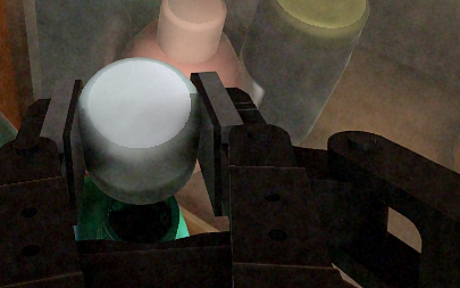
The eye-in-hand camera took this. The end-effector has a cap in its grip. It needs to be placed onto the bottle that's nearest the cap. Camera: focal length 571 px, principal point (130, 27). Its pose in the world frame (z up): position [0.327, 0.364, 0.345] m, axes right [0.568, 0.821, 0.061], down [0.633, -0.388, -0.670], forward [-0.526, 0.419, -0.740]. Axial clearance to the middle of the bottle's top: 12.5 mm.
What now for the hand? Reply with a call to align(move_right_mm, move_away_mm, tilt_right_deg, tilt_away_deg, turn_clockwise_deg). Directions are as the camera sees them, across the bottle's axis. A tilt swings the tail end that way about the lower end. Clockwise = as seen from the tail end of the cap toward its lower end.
align(2.6, -11.9, 5, 2, 0)

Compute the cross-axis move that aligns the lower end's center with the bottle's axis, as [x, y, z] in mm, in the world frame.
[10.4, -6.3, 0.0]

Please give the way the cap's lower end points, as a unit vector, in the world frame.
[0.03, 0.09, -1.00]

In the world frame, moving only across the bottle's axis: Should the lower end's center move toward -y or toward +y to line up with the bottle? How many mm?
6.3 mm -y

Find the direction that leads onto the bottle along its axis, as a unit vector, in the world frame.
[0.00, 0.00, -1.00]
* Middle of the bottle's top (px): (140, 212)
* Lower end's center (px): (140, 150)
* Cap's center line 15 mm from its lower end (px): (139, 121)
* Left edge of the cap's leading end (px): (85, 143)
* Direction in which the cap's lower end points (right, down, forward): [0.03, 0.65, 0.76]
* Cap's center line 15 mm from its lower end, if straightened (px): (144, 120)
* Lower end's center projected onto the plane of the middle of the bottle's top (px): (137, 172)
